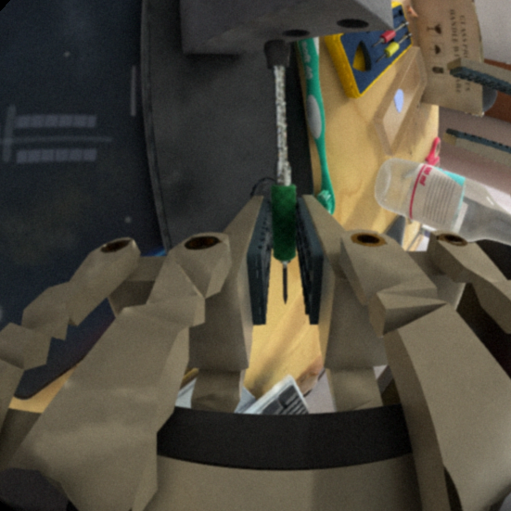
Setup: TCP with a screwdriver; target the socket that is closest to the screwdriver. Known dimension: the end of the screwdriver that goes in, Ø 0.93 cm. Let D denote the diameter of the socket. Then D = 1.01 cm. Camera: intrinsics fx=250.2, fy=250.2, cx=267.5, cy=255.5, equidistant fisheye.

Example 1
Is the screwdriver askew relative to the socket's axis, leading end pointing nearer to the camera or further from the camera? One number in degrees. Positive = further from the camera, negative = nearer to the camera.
7
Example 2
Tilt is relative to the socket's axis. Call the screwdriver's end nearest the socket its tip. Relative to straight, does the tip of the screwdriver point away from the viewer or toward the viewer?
away
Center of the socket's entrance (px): x=295, y=33
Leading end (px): x=276, y=42
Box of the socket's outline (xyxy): [281, 29, 310, 36]
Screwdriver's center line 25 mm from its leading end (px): x=279, y=106
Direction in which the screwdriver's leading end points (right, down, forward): [-0.05, -0.89, -0.46]
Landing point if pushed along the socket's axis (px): x=275, y=31
